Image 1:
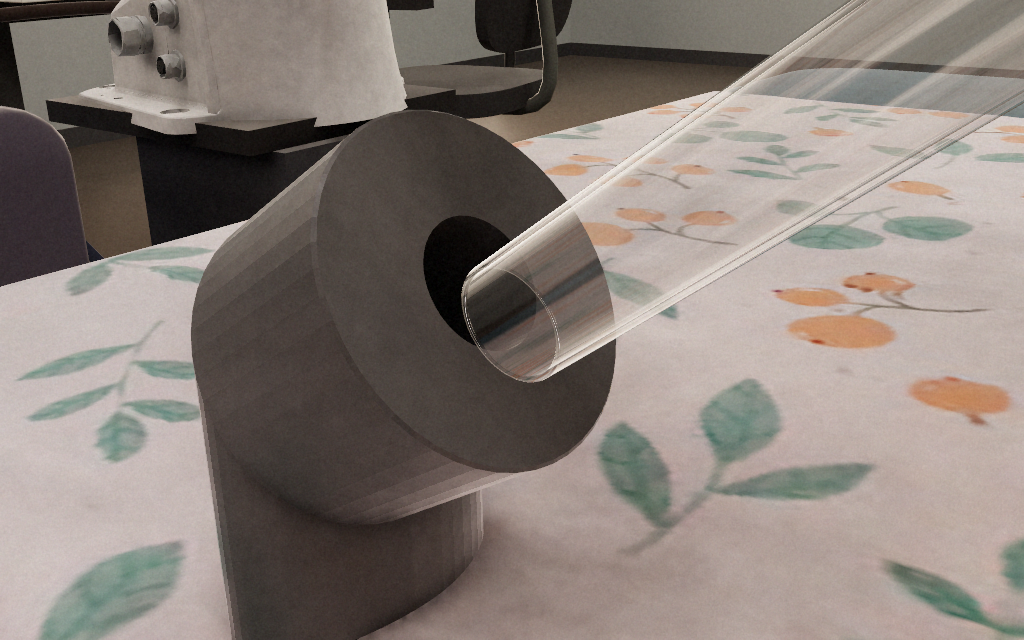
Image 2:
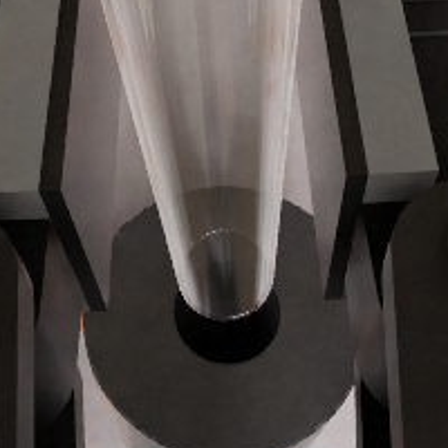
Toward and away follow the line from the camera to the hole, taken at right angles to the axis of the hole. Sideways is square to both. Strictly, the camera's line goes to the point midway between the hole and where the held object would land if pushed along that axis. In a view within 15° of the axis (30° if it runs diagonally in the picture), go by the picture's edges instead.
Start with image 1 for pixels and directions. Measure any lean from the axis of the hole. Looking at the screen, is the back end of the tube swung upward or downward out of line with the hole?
upward

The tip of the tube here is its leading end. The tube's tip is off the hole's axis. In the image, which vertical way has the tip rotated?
Down

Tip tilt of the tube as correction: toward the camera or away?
As correction, the tip should be tilted 5° away from the camera.

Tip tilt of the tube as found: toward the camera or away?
As found, the tip is tilted 5° toward the camera.

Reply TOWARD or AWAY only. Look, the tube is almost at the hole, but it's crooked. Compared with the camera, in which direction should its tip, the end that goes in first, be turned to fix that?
AWAY

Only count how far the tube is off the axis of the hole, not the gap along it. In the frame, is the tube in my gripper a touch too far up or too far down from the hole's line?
down

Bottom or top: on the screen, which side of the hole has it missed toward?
bottom

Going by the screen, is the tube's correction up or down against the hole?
The correction is up on the screen.
